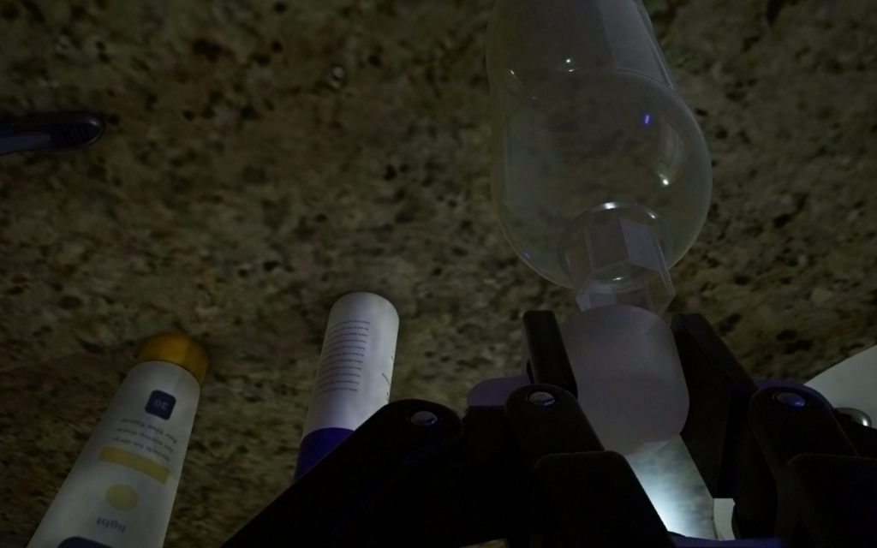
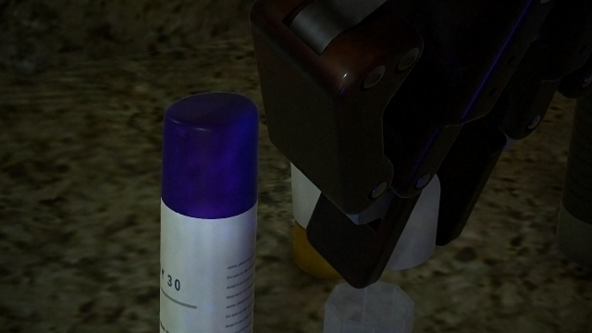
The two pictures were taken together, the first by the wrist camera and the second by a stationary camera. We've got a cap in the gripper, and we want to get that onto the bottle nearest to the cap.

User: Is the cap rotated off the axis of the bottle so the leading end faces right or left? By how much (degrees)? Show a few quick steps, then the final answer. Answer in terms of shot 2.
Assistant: Leading end at (379, 240)
10 mm back along its center line: (383, 207)
If it were straight, that would be at (382, 207)
The difference has a component of 0.6 px right
At about 4.01 px/mm, that's 0.6 / 4.01 = 0.1 mm
Its rear end leans asin(0.1 / 10) = 1° that way, so its leading end points left
Final answer: 1 deg left
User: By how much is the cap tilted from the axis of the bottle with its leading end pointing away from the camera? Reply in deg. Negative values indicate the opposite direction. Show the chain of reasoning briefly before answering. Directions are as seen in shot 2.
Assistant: Leading end at (379, 240)
10 mm back along its center line: (383, 207)
If it were straight, that would be at (382, 207)
The difference has a component of 0.1 px away from the camera
At about 2.08 px/mm, that's 0.1 / 2.08 = 0.0 mm
Its rear end leans asin(0.0 / 10) = 0° that way
Final answer: 0
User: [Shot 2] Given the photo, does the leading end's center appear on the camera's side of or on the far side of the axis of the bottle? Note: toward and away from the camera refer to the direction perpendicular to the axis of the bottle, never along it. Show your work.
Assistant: Shot 2: leading end at (379, 240), bottle at (370, 302)
Shot 1: leading end at (609, 352), bottle at (625, 297)
Let g be the gap along the axis, d the offset away from shot 2's camera, and s the offset to the right in shot 2
s ≈ 1.1 mm
In shot 2 it looks 15.8 mm out along the axis: 0.82 g + 0.57 d = 15.8
In shot 1 it looks -6.0 mm across the axis (right is positive): -0.93 d - 0.37 s = -6.0
Solving: g = 15.1 mm, d = 6.0 mm
Final answer: far side
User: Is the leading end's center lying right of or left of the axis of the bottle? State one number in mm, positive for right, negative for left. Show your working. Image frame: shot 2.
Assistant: Leading end at (379, 240), bottle at (370, 302)
Gap along the axis ≈ 15.0 mm
Pushed straight on, it lands at (375, 290)
Its miss has a component of 4.4 px right
Scale that way ≈ 3.92 px/mm
Offset = 4.4 / 3.92 = 1.1 mm
Final answer: 1.1
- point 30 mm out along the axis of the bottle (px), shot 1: (649, 394)
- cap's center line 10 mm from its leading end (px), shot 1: (616, 386)
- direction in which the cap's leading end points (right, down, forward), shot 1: [0.04, -0.62, 0.78]
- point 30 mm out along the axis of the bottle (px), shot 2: (378, 202)
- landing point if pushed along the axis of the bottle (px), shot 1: (600, 306)
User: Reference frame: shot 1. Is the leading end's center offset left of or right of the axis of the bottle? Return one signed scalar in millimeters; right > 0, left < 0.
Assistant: -6.0
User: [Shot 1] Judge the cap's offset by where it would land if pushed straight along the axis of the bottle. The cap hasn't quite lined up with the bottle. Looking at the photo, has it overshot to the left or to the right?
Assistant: It has overshot to the left.
